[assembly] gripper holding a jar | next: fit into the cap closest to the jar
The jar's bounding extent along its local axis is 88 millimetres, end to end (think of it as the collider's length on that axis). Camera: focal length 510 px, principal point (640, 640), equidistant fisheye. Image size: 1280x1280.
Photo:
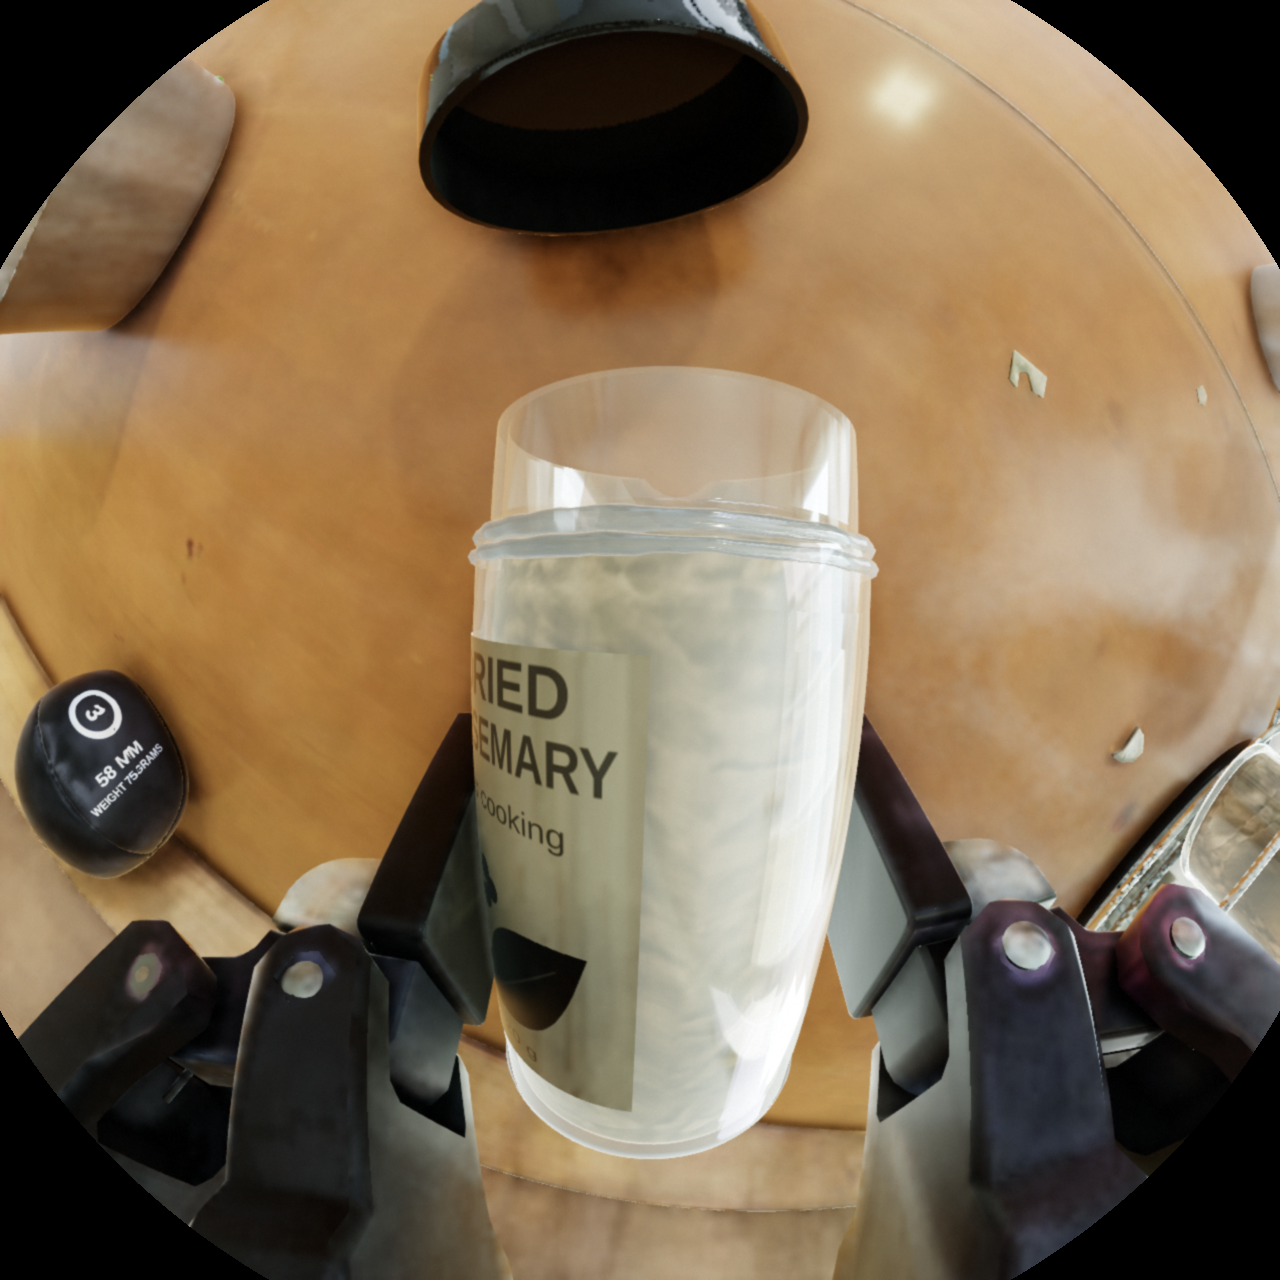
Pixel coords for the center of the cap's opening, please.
(617, 154)
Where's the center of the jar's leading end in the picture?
(676, 442)
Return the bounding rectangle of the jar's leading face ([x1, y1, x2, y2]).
[498, 366, 855, 482]
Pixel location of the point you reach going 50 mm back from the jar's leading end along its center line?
(660, 863)
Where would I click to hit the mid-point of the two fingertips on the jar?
(659, 760)
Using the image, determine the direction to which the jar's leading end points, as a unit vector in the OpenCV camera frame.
[0.03, -1.00, -0.08]
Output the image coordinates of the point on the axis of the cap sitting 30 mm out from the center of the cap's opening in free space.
(661, 382)
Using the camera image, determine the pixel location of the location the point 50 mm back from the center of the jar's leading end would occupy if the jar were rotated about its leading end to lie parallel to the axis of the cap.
(723, 809)
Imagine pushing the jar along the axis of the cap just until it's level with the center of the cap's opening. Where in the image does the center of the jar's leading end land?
(626, 172)
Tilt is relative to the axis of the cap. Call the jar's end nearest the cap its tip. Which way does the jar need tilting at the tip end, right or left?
Left
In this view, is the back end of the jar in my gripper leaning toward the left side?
Yes
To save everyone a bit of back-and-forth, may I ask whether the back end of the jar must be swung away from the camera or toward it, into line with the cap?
Away
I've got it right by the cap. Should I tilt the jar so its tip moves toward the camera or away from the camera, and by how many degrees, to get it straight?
Tip toward the camera, 14.9°
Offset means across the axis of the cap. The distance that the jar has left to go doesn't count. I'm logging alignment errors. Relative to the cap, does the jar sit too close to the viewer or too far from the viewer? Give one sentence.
It sits too far from the viewer.
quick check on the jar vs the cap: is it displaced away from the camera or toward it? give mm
away from the camera, 4.7 mm
